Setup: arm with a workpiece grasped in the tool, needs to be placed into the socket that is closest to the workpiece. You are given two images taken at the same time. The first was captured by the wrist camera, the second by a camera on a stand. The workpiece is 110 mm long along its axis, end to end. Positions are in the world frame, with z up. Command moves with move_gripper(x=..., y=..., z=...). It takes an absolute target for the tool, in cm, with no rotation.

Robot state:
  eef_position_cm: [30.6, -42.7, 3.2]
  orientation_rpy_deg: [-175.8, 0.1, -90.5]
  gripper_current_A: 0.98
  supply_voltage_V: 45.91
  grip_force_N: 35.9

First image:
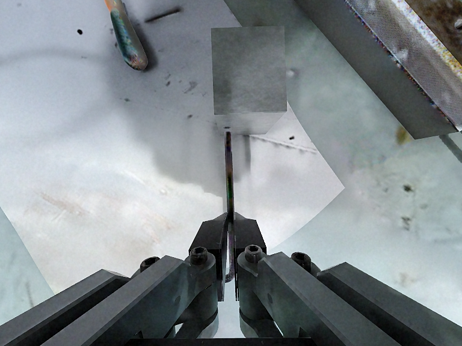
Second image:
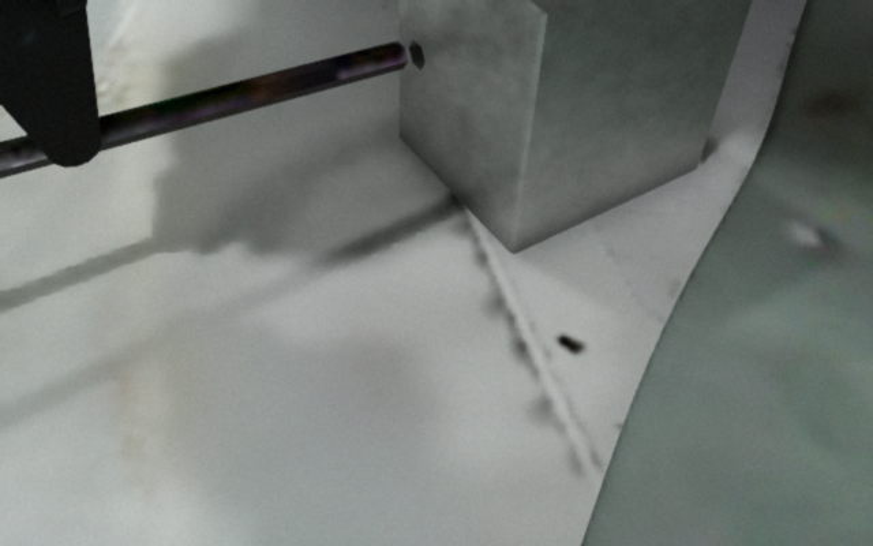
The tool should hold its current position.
move_gripper(x=30.6, y=-42.7, z=3.2)

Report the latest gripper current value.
0.98 A
